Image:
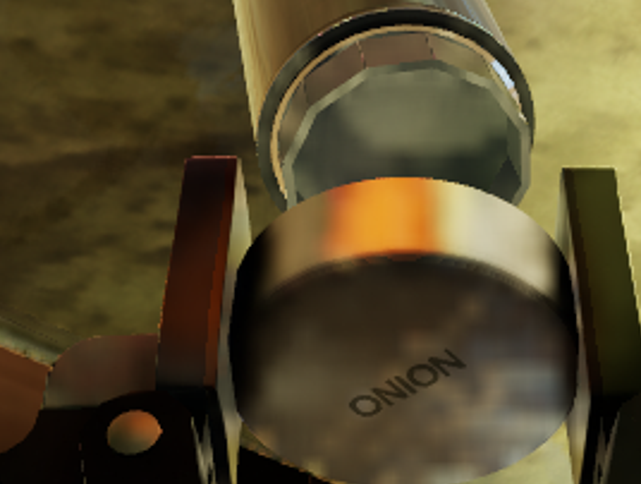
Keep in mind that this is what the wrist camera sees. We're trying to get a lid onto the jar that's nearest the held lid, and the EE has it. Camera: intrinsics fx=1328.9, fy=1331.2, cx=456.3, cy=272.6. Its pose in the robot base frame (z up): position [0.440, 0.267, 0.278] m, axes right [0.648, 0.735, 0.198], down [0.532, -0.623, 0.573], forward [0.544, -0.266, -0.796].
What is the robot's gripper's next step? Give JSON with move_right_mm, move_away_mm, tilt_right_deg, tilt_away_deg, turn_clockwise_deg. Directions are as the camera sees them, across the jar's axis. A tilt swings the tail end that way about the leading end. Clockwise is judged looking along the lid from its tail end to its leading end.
{"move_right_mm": 5.9, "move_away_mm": 1.5, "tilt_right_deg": 11, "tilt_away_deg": -6, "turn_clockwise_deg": 0}

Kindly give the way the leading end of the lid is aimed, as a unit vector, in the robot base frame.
[0.01, 0.22, -0.98]

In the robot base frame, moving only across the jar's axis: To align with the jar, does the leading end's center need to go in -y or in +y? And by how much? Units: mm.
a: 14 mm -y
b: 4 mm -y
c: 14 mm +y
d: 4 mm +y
d

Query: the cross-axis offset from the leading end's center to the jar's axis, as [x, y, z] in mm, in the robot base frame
[4.2, 4.5, 0.0]

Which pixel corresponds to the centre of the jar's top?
(409, 175)

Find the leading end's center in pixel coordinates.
(404, 308)

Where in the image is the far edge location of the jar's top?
(438, 272)

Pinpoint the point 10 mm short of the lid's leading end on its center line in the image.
(404, 366)

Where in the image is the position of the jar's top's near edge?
(377, 65)

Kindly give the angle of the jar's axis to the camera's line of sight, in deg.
33

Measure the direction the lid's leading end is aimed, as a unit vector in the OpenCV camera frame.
[-0.03, -0.69, 0.72]

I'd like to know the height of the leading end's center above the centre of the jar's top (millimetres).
32

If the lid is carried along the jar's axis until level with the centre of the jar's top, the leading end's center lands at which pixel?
(368, 178)

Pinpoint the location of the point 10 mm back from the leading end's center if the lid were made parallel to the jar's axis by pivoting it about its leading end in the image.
(418, 357)
